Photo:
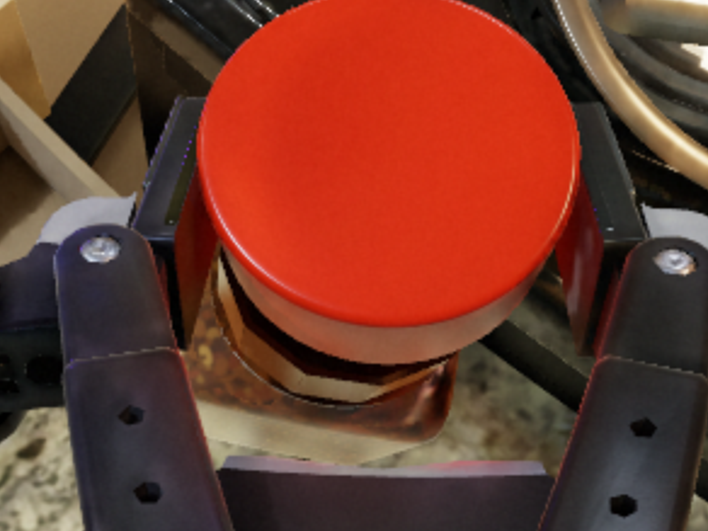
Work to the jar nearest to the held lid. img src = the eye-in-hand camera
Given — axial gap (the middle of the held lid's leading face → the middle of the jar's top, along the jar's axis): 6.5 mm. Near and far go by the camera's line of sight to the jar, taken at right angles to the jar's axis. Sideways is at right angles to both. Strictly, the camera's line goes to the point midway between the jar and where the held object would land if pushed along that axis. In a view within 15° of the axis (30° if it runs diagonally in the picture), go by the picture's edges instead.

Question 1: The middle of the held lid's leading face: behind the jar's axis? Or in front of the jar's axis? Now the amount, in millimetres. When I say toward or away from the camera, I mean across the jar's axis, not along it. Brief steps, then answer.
Lower end at (385, 210), jar at (363, 247)
Gap along the axis ≈ 6.5 mm
Pushed straight on, it lands at (378, 221)
Its miss has a component of 29.4 px away from the viewer
Scale that way ≈ 5.38 px/mm
Offset = 29.4 / 5.38 = 5.5 mm
=> behind, 5.5 mm
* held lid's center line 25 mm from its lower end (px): (388, 151)
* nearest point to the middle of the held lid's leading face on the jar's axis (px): (369, 236)
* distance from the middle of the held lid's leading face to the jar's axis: 5.5 mm
